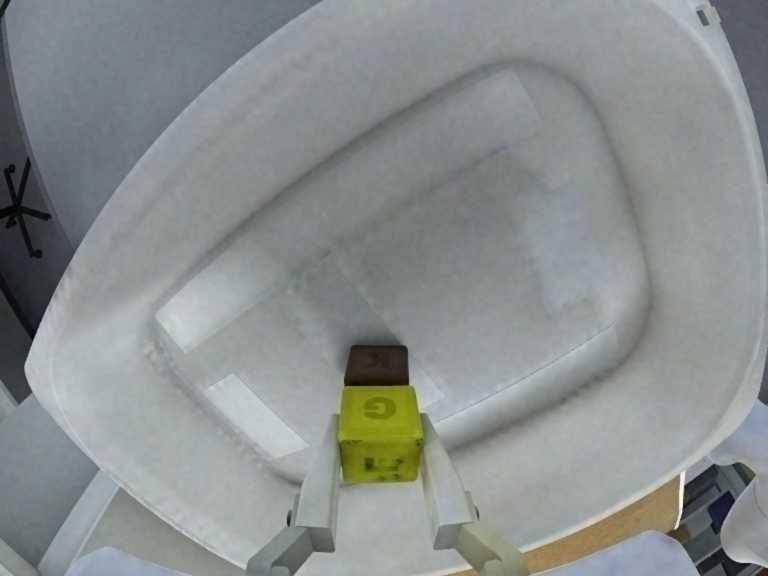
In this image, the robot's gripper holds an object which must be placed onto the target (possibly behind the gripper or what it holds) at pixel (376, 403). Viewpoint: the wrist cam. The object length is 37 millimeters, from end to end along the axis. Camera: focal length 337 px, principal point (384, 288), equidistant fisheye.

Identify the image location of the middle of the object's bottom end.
(378, 409)

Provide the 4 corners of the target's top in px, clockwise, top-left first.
(344, 379), (408, 381), (406, 424), (348, 423)

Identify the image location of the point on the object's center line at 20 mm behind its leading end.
(379, 437)

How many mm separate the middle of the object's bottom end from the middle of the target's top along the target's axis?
12.6 mm

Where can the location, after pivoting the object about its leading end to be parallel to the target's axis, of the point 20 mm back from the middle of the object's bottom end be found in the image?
(376, 437)

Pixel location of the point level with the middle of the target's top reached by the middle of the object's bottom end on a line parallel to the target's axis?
(379, 394)

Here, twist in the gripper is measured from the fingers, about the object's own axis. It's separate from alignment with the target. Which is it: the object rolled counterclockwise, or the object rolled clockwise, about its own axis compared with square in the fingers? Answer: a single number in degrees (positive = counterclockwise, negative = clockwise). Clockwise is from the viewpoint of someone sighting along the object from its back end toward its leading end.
1

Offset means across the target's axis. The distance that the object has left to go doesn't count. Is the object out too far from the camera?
No

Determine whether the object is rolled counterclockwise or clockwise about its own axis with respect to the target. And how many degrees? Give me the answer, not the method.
1° clockwise

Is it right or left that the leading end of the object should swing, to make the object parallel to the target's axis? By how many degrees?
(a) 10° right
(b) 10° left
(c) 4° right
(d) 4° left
c

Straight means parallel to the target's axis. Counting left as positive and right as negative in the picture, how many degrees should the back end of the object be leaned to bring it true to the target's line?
4°
